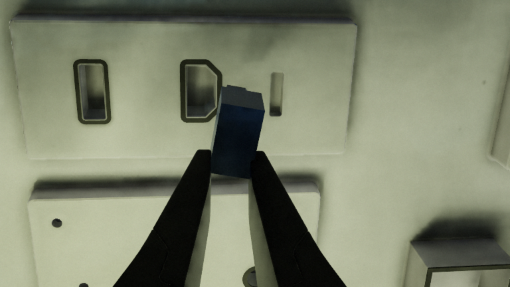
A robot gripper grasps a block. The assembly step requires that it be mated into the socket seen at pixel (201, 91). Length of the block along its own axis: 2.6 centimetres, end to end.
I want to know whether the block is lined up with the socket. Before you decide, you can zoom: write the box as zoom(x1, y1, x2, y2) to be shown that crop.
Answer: zoom(160, 0, 300, 140)
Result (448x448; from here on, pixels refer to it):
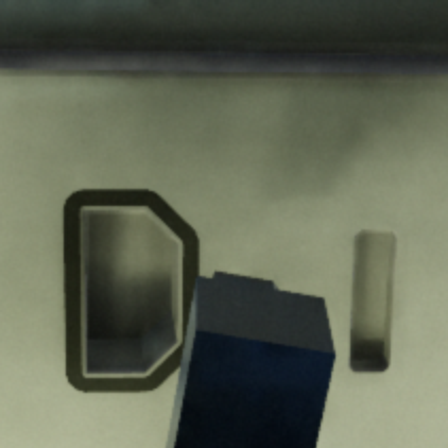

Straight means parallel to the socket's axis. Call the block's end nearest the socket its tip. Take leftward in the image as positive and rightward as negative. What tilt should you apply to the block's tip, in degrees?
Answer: 4°

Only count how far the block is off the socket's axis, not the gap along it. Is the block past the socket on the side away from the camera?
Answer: Yes

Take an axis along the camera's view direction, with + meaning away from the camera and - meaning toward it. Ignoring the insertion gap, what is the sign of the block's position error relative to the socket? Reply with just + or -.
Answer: +

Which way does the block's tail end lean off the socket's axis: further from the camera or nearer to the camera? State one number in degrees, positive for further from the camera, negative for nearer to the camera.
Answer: -1

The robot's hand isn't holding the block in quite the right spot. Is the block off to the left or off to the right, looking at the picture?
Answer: It's off to the right.

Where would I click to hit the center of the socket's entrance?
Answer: (132, 292)

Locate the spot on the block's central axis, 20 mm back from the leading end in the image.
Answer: (242, 429)

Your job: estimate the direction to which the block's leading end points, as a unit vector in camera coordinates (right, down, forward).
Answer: [-0.05, -0.38, 0.92]

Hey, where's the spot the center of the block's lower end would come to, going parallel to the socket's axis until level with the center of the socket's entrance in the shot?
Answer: (222, 294)

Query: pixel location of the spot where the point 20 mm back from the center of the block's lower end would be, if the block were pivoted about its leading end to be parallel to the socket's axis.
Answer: (258, 429)
